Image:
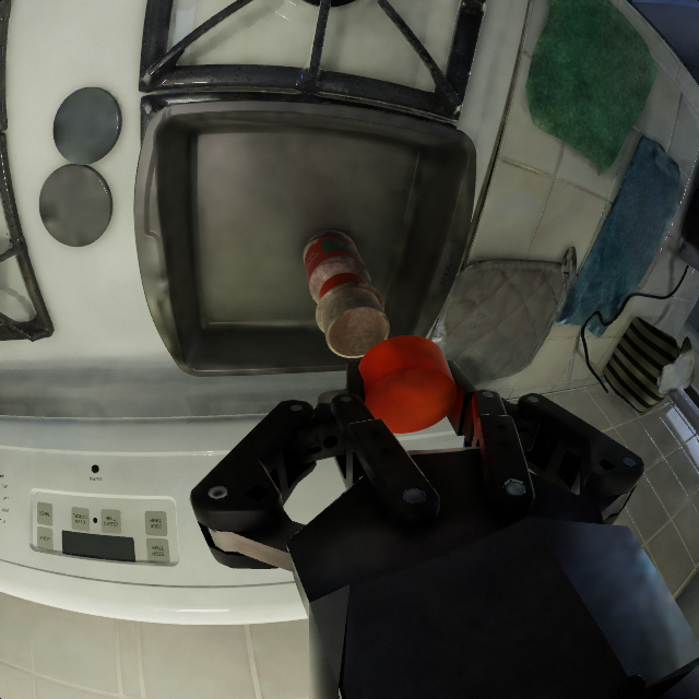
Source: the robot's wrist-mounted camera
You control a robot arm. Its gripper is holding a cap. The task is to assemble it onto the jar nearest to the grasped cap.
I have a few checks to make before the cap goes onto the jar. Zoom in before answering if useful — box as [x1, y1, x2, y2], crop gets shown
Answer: [240, 210, 490, 460]
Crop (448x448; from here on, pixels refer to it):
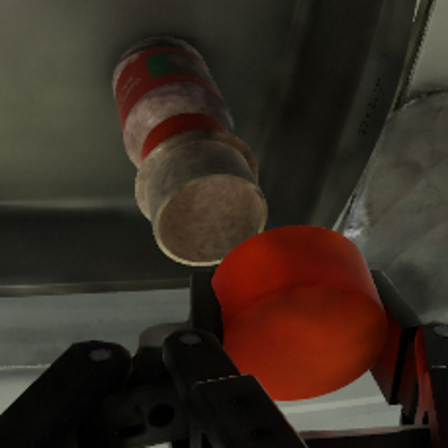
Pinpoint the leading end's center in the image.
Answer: (289, 287)
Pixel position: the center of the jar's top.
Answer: (211, 223)
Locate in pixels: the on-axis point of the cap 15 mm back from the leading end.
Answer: (299, 328)
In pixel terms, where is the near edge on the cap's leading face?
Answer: (268, 229)
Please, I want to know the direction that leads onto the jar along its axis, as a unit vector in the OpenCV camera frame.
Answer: [-0.21, -0.65, 0.73]
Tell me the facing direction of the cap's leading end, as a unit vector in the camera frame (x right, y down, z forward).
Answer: [-0.05, -0.65, 0.76]
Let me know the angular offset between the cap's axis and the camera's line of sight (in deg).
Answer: 45
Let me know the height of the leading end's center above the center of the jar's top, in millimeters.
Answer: 43.9
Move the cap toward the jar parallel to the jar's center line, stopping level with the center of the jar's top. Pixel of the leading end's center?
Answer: (245, 193)
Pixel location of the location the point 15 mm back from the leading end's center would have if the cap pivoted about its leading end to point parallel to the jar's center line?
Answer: (308, 328)
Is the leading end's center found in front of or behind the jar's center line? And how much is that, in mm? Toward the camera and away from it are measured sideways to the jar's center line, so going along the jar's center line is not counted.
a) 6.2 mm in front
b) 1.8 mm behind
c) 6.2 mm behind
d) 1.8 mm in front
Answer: a
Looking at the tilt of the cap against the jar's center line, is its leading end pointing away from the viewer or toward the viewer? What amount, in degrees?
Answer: 4° away
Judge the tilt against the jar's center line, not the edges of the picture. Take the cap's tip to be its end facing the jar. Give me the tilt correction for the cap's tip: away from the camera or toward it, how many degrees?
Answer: Toward the camera, 4°
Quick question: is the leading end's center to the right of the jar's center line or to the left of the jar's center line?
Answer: right
